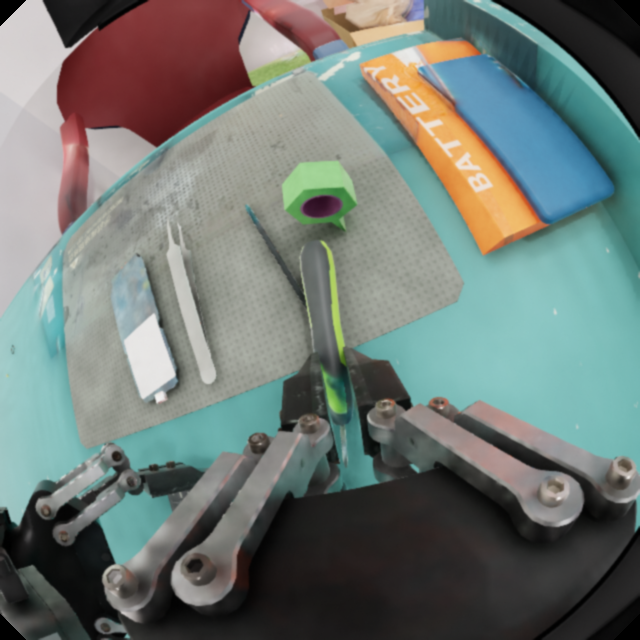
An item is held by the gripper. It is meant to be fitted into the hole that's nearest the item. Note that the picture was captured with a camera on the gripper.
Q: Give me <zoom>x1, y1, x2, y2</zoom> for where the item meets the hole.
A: <zoom>200, 120, 430, 350</zoom>
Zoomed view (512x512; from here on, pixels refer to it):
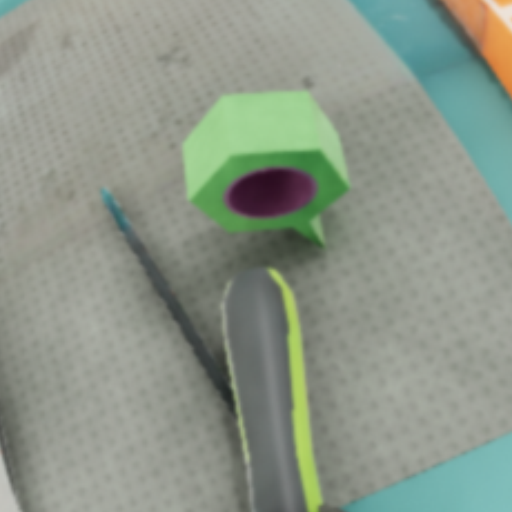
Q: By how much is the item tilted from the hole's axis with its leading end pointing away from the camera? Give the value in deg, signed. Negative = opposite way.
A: 0
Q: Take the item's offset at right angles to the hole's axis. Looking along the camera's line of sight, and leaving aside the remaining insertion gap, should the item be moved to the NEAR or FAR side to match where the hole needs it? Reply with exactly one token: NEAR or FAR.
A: NEAR
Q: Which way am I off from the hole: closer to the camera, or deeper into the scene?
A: Deeper into the scene.
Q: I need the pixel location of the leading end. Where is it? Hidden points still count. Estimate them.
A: [254, 275]
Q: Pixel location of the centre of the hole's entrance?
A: [270, 194]
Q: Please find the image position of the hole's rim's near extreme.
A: [267, 169]
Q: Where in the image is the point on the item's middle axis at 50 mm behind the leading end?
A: [284, 482]
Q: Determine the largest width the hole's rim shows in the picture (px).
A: 86 px
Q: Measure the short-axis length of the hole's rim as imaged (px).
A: 46 px
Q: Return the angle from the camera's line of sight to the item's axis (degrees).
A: 64°
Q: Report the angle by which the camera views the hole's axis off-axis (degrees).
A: 57°
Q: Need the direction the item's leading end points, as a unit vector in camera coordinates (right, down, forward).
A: [-0.14, -0.97, 0.20]
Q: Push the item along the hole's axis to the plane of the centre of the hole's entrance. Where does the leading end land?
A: [246, 219]
